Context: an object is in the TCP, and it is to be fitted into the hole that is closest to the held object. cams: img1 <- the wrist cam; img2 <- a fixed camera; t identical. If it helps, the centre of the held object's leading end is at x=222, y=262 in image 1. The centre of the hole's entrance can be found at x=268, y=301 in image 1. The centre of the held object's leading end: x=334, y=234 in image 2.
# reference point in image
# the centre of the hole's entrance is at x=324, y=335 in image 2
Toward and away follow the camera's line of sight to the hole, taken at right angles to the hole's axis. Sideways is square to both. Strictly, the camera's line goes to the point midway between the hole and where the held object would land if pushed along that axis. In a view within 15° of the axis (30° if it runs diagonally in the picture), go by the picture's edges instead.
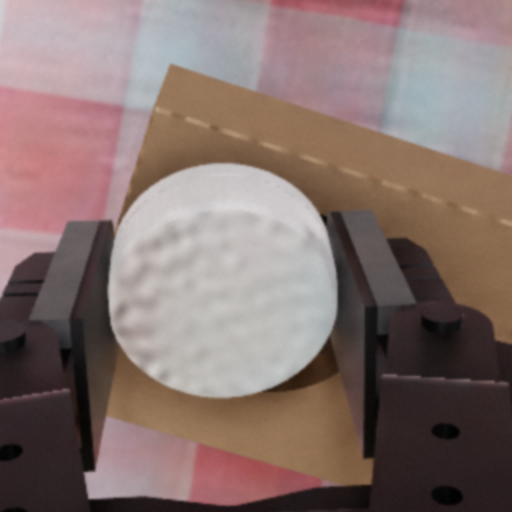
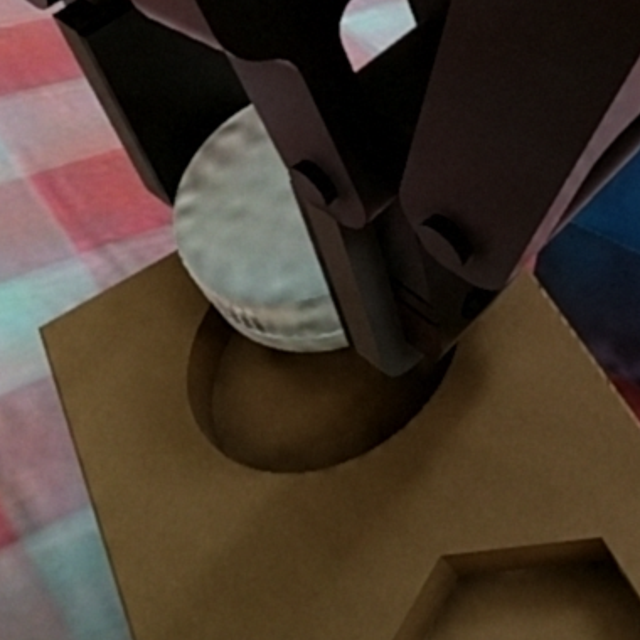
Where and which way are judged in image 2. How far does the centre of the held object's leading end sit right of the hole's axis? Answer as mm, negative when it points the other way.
8.6
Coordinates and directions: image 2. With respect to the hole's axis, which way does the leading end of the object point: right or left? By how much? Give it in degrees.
left, 1°
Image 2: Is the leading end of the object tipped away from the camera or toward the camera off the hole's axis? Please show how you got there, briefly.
Leading end at x=334, y=234
10 mm back along its center line: x=313, y=196
If it were straight, that would be at x=308, y=193
The difference has a component of 5.1 px toward the camera
At about 5.49 px/mm, that's 5.1 / 5.49 = 0.9 mm
Its rear end leans asin(0.9 / 10) = 5° that way, so its leading end points away from the camera
=> away
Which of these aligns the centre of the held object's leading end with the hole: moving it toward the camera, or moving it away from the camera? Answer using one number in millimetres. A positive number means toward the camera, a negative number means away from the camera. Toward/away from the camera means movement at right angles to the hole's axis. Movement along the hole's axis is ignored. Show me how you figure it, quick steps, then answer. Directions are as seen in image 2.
Image 2: leading end at x=334, y=234, hole at x=324, y=335
Image 1: leading end at x=222, y=262, hole at x=268, y=301
Let g be the gap along the axis, d the offset away from image 2's camera, and s the offset to the right in image 2
s ≈ 8.6 mm
In image 2 it looks 10.7 mm out along the axis: 0.6 g + 0.8 d - 0.04 s = 10.7
In image 1 it looks -7.9 mm across the axis (right is positive): -0.98 d + 0.19 s = -7.9
Solving: g = 5.4 mm, d = 9.7 mm
=> 9.7
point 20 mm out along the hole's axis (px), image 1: x=263, y=372
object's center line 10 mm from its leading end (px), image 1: x=223, y=295
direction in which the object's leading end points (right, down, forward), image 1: [-0.06, -0.41, 0.91]
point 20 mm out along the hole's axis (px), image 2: x=266, y=257
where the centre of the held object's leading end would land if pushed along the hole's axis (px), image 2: x=347, y=254
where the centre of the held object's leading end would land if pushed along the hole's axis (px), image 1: x=224, y=245
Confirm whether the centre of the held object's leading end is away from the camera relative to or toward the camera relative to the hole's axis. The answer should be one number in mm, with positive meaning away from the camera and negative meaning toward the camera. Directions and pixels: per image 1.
-10.0
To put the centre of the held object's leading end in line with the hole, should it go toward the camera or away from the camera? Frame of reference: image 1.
away
